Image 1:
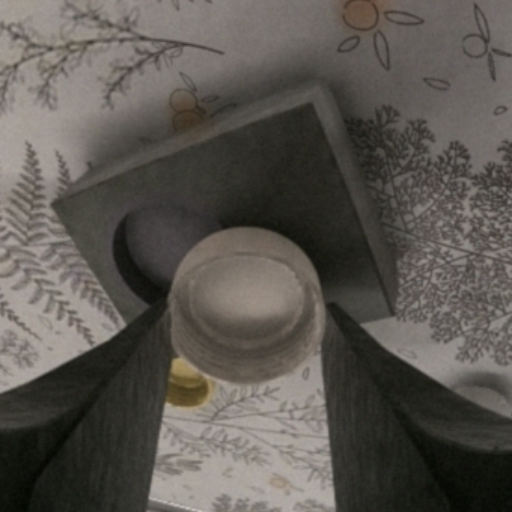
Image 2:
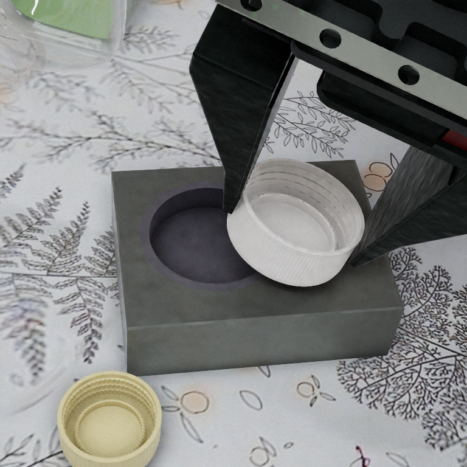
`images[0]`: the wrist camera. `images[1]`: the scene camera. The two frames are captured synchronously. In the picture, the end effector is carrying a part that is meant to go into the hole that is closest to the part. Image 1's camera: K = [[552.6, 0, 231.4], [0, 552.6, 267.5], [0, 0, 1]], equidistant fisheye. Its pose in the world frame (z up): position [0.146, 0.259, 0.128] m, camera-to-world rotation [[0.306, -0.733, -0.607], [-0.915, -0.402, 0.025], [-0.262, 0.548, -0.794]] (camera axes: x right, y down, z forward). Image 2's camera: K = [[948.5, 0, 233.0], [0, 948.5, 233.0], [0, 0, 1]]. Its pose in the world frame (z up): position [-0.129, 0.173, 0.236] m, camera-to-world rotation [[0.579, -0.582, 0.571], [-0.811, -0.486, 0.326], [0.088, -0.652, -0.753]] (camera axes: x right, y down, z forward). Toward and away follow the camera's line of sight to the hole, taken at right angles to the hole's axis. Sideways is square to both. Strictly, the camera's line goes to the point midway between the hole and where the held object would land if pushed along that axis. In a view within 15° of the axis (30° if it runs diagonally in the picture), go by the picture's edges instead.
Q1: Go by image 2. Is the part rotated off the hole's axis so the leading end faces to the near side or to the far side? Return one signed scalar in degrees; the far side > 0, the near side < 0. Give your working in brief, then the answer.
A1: Leading end at [284, 239]
10 mm back along its center line: [296, 218]
If it were straight, that would be at [288, 218]
The difference has a component of 2.2 px to the far side
At about 2.39 px/mm, that's 2.2 / 2.39 = 0.9 mm
Its rear end leans asin(0.9 / 10) = 5° that way, so its leading end points to the near side
Final answer: -5
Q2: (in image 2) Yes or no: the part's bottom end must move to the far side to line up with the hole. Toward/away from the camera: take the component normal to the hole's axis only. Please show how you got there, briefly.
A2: Image 2: leading end at [284, 239], hole at [212, 233]
Image 1: leading end at [246, 291], hole at [175, 263]
Let g be the gap along the axis, d the offset away from image 2's camera, and s the offset to the right in image 2
s ≈ 23.1 mm
In image 2 it looks 0.6 mm out along the axis: 0.66 g + 0.75 d - 0.04 s = 0.6
In image 1 it looks -3.8 mm out along the axis: 0.64 g - 0.59 d - 0.49 s = -3.8
Solving: g = 7.5 mm, d = -4.6 mm
Final answer: Yes
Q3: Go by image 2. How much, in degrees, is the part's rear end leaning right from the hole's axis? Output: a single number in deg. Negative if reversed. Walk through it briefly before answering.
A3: Leading end at [284, 239]
10 mm back along its center line: [296, 218]
If it were straight, that would be at [288, 218]
The difference has a component of 7.8 px right
At about 3.25 px/mm, that's 7.8 / 3.25 = 2.4 mm
Its rear end leans asin(2.4 / 10) = 14° that way, so its leading end points left
Final answer: +14
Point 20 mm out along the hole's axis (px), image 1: [149, 303]
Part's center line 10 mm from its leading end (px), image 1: [245, 310]
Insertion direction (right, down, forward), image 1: [0.26, -0.55, 0.79]
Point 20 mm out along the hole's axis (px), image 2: [216, 191]
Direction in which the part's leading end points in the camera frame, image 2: [-0.33, 0.66, 0.67]
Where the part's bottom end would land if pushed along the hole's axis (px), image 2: [281, 254]
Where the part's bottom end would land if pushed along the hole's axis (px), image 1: [252, 276]
